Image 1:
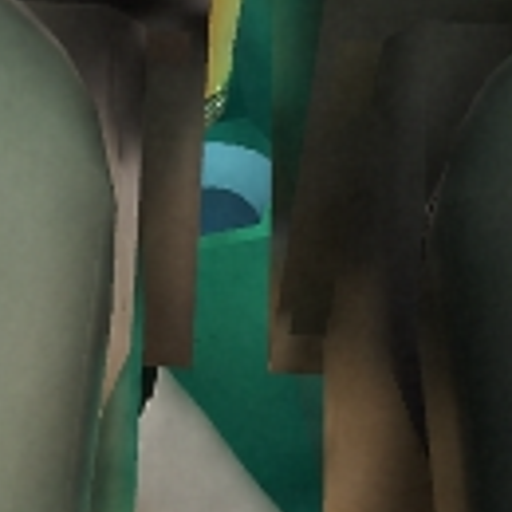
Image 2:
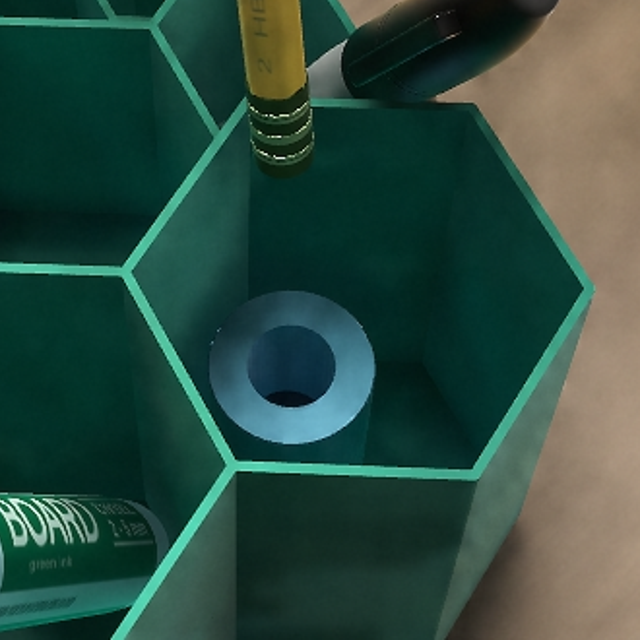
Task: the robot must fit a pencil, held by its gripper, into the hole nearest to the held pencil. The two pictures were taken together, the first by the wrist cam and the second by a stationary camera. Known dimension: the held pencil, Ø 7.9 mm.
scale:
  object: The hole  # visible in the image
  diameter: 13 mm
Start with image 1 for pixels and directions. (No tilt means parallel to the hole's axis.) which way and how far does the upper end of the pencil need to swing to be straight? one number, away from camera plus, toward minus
+14°

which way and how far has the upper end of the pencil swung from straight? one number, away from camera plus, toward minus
-14°

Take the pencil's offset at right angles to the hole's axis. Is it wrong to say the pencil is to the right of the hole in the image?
No

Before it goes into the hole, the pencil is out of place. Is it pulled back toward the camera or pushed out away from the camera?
Pulled back

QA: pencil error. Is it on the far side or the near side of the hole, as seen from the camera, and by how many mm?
Near side, 7 mm

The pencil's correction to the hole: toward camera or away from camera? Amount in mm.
Away from camera, 7 mm.
